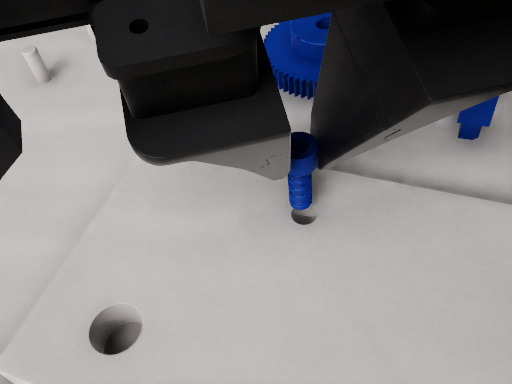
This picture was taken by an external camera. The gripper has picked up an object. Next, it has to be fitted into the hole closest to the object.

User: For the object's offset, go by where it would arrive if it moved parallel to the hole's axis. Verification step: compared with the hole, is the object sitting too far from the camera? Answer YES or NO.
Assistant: YES
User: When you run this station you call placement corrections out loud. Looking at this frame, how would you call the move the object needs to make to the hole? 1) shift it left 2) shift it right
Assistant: 2
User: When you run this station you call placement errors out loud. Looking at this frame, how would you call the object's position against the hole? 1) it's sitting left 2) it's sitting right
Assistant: 1
